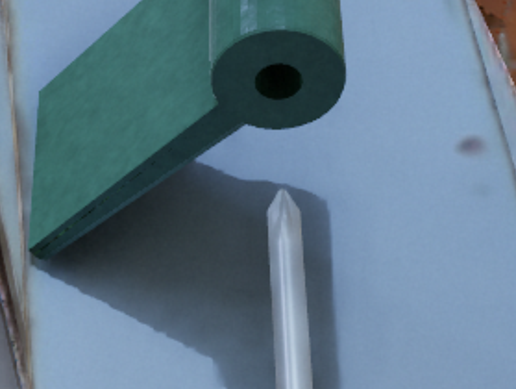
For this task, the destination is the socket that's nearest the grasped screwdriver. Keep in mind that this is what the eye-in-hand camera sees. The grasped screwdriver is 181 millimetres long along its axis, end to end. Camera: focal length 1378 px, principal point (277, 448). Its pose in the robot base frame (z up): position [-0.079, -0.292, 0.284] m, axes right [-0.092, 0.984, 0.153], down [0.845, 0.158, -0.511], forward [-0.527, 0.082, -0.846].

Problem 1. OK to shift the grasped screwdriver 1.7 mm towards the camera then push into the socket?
Not yet. That move goes the wrong way. Tilt the grasped screwdriver's rear end 5.5° away from the camera, pivoting on its leading end. Shift the grasped screwdriver 1.7 mm away from the camera. Then guide it straight in.

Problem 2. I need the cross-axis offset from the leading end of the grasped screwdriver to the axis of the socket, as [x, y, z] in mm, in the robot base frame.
[-0.1, 0.6, -1.6]

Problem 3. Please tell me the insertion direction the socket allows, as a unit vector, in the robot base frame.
[-0.99, -0.13, 0.00]

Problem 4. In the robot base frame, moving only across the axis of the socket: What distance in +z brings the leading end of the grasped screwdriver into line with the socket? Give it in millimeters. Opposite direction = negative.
-1.6
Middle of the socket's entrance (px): (278, 81)
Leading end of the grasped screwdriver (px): (282, 189)
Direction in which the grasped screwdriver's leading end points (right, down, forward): [-0.04, -0.81, 0.59]
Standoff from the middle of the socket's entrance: 23.9 mm
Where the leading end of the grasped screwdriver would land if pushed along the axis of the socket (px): (276, 74)
